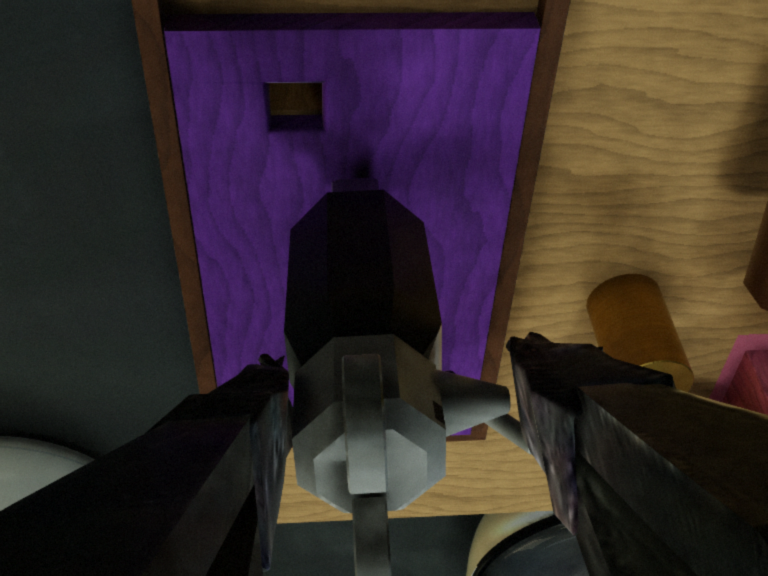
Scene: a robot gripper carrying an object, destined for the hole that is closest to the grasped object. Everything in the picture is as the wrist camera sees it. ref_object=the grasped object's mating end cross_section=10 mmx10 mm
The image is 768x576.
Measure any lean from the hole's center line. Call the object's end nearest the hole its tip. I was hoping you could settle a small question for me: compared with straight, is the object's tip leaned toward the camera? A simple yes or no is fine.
No
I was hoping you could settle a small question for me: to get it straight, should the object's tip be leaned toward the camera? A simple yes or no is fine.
Yes
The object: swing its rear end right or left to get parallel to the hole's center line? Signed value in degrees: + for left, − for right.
-1
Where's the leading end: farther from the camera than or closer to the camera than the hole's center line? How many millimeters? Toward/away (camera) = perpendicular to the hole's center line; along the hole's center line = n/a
20.3 mm farther
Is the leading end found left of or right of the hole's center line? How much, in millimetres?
11.8 mm right
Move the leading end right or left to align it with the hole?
Left
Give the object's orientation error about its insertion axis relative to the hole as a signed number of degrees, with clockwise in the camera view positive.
-3°
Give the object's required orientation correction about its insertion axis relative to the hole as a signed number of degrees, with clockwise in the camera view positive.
3°
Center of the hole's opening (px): (295, 108)
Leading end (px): (355, 192)
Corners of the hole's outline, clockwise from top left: (265, 84), (323, 83), (324, 131), (268, 131)
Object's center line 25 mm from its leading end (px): (358, 251)
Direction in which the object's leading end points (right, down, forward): [-0.05, -0.55, 0.83]
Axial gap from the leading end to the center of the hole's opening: 3.3 mm
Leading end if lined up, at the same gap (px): (295, 117)
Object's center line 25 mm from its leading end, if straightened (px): (361, 272)
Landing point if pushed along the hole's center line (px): (354, 182)
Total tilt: 12°
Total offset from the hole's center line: 23.5 mm
